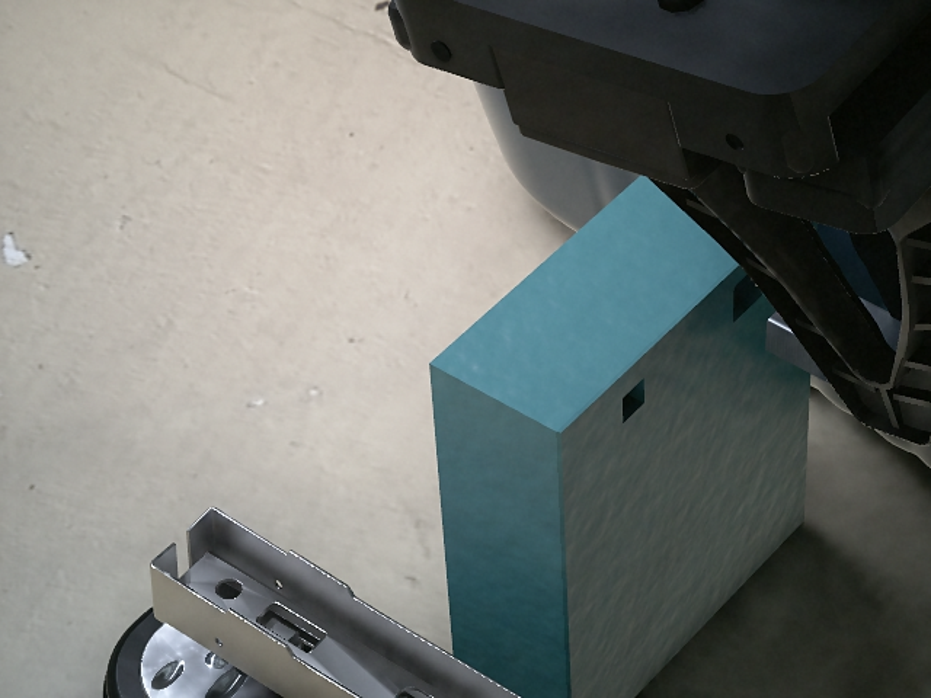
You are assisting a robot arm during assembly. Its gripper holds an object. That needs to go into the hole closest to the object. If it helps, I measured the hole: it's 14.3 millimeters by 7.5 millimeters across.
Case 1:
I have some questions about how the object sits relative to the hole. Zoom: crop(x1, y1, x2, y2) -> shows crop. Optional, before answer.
crop(620, 140, 890, 410)
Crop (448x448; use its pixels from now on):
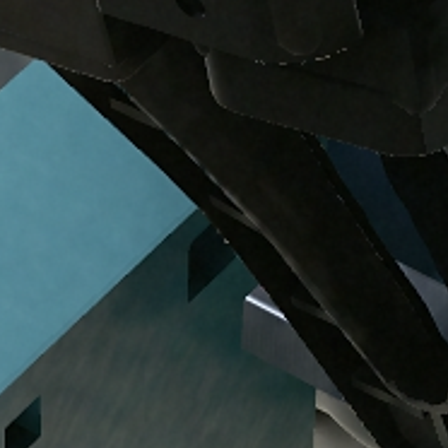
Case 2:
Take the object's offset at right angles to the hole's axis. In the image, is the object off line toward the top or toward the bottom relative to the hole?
Toward the bottom
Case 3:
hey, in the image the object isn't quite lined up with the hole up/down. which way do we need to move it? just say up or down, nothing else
up
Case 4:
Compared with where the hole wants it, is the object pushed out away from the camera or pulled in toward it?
Pulled in
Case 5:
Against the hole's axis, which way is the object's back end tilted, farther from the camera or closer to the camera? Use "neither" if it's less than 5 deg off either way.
neither
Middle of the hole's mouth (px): (233, 231)
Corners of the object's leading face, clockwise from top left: (243, 299), (327, 221), (323, 271), (241, 348)
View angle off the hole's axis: 66 deg
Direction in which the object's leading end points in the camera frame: [-0.77, -0.43, 0.48]
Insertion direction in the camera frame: [-0.78, -0.41, 0.48]
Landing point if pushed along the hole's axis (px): (184, 235)
